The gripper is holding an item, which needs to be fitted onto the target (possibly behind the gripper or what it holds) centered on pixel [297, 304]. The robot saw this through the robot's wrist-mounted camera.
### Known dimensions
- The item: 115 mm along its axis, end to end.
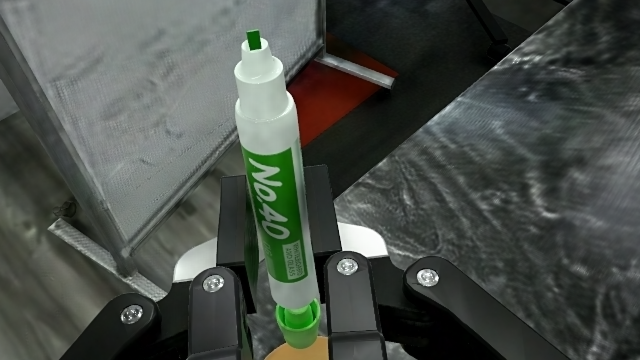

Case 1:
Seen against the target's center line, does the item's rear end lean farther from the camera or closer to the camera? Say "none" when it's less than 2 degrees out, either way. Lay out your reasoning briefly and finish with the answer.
Lower end at x=294, y=289
50 mm back along its center line: x=281, y=206
If it were straight, that would be at x=285, y=215
The difference has a component of 9.9 px farther from the camera
At about 2.56 px/mm, that's 9.9 / 2.56 = 3.9 mm
Its rear end leans asin(3.9 / 50) = 4° that way, so its lower end points closer to the camera
Answer: Farther

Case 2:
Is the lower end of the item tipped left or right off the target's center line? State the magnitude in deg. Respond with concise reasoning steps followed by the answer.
Lower end at x=294, y=289
50 mm back along its center line: x=281, y=206
If it were straight, that would be at x=285, y=215
The difference has a component of 2.8 px left
At about 3.15 px/mm, that's 2.8 / 3.15 = 0.9 mm
Its rear end leans asin(0.9 / 50) = 1° that way, so its lower end points right
Answer: Right, 1 degree
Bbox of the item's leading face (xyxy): [271, 269, 318, 310]
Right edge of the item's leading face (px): x=318, y=285
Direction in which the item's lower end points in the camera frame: [0.05, 0.68, 0.73]
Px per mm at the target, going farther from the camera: 2.2
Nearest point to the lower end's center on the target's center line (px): x=294, y=287
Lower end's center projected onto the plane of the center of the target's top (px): x=296, y=306
